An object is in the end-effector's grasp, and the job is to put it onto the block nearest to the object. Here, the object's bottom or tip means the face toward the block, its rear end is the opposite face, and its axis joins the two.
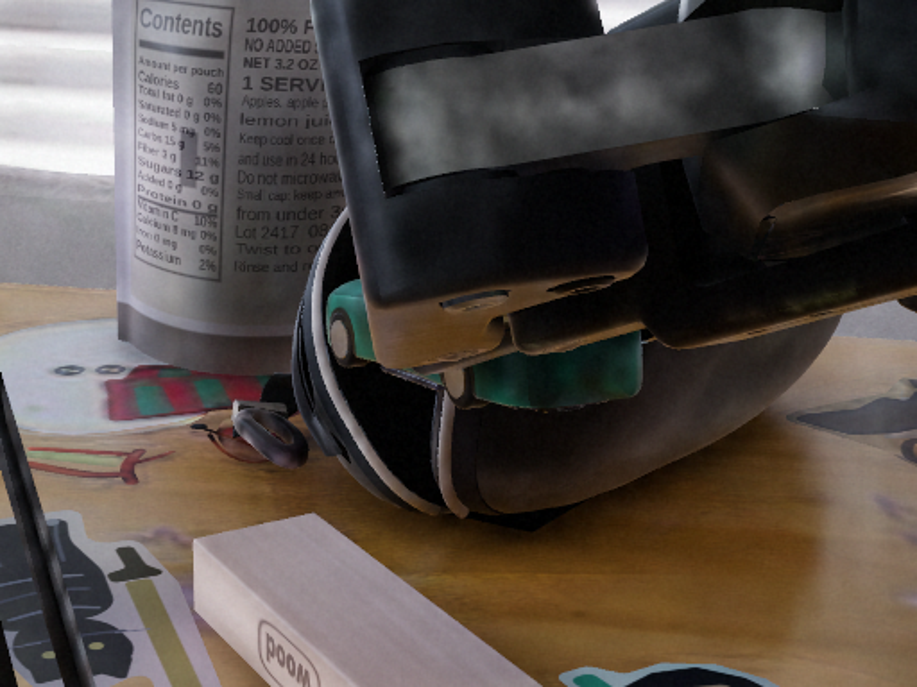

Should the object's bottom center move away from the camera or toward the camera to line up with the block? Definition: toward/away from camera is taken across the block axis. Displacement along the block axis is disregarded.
Toward

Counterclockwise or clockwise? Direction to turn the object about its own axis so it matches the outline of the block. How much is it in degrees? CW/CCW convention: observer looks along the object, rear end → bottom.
Counterclockwise, 5°

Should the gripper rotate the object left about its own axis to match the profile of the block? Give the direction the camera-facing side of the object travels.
No

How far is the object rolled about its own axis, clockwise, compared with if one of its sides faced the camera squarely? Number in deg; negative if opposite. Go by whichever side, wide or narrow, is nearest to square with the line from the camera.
-28

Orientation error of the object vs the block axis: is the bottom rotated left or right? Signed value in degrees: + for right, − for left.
4

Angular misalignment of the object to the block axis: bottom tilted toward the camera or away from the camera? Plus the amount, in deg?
Toward, 7°

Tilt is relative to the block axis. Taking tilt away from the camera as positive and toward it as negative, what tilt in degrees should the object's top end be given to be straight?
-7°

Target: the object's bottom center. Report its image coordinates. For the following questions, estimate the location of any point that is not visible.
(471, 379)

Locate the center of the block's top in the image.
(356, 608)

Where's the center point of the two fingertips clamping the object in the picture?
(519, 291)

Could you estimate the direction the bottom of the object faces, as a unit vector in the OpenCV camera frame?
[0.04, 0.98, 0.18]

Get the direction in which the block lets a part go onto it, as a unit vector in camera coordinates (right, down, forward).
[-0.03, 0.95, 0.30]

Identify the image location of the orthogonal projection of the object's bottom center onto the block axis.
(359, 402)
